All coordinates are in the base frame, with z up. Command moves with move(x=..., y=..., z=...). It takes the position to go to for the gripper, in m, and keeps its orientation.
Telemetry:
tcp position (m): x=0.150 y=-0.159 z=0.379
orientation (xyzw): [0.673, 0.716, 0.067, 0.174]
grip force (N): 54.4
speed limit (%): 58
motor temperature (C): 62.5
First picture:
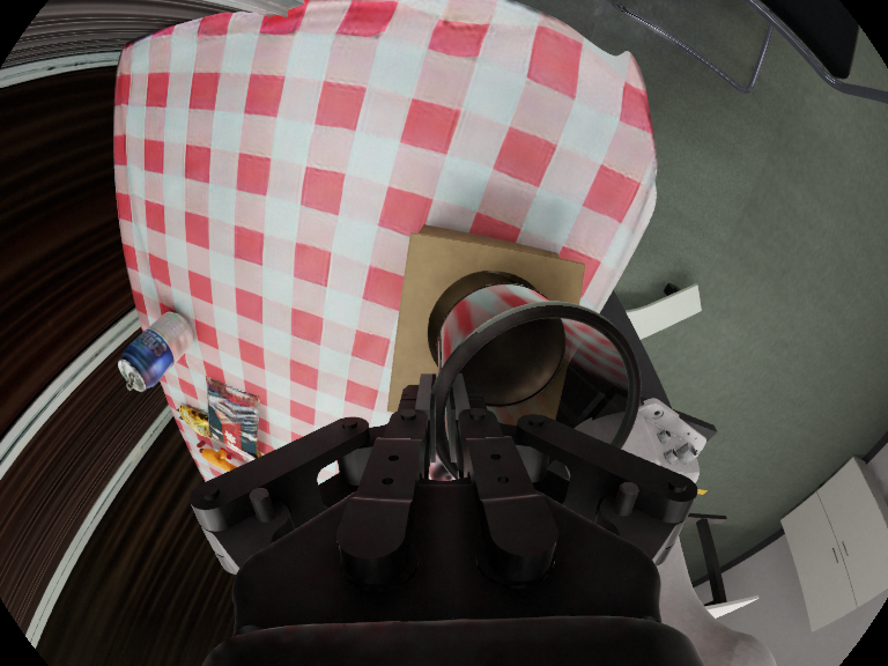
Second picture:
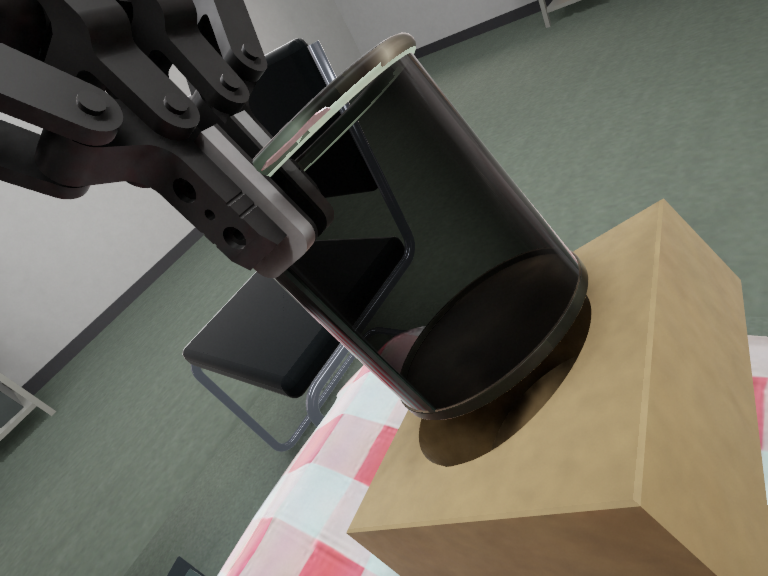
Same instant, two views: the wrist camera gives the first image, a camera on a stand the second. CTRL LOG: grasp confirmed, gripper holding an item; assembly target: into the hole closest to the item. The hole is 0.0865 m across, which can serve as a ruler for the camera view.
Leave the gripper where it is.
move(x=0.150, y=-0.159, z=0.379)
